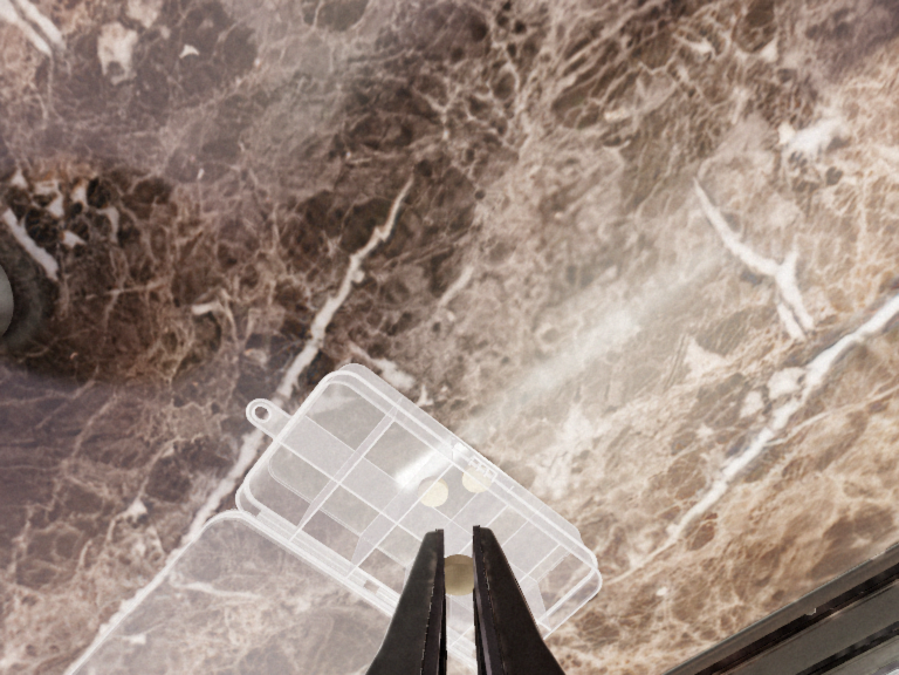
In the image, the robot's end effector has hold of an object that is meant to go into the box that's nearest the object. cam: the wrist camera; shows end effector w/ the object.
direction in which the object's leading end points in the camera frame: [0.00, -0.29, 0.96]
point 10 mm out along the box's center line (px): (452, 537)
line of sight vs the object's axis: 52°
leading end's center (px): (458, 565)
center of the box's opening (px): (452, 514)
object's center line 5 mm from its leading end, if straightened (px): (458, 581)
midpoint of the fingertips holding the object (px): (457, 547)
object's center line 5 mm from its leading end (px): (458, 582)
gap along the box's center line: 19.7 mm
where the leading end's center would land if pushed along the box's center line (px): (456, 514)
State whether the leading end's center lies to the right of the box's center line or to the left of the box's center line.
right
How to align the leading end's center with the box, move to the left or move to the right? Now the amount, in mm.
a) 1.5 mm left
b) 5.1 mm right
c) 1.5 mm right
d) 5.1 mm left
a
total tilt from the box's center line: 5°
